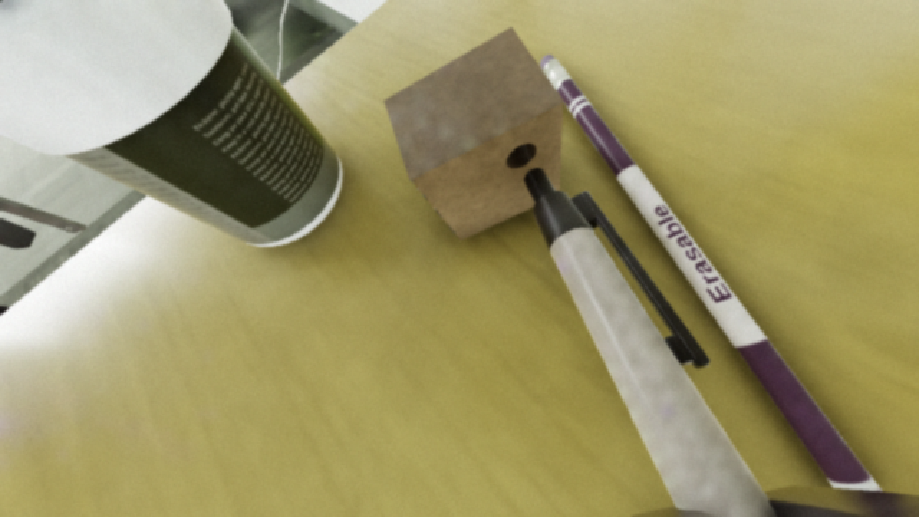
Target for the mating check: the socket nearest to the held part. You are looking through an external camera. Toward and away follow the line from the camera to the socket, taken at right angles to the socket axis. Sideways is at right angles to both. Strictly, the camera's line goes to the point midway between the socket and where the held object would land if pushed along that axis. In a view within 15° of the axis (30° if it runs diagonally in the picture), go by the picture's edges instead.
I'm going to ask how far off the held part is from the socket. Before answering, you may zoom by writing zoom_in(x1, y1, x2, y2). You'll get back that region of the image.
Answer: zoom_in(430, 120, 630, 320)
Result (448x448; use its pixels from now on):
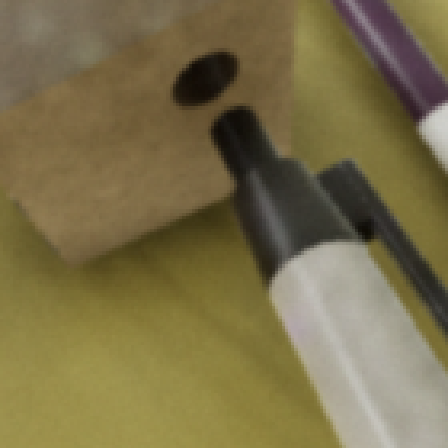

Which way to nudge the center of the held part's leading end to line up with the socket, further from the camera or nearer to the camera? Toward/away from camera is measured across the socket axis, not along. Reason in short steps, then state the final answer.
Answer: Leading end at (232, 124), socket at (204, 80)
Gap along the axis ≈ 6.0 mm
Pushed straight in, it lands at (211, 86)
Its miss has a component of 8.9 px further from the camera
Scale that way ≈ 4.95 px/mm
Offset = 8.9 / 4.95 = 1.8 mm
Final answer: Nearer

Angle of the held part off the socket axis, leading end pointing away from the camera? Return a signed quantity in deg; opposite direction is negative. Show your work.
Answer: If it were straight, the held part would be seen about 59° from end-on
It's seen about 43° from end-on
Its tail end leans 59 - 43 = 16° nearer to the camera, so its leading end points further from the camera
Final answer: 16

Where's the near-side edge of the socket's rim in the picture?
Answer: (193, 60)

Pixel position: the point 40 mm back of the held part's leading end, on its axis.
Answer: (404, 428)

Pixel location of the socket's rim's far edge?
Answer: (214, 98)

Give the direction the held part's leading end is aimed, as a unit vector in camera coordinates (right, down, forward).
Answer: [-0.18, -0.77, 0.61]

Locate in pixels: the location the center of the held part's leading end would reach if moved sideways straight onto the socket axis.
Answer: (225, 118)
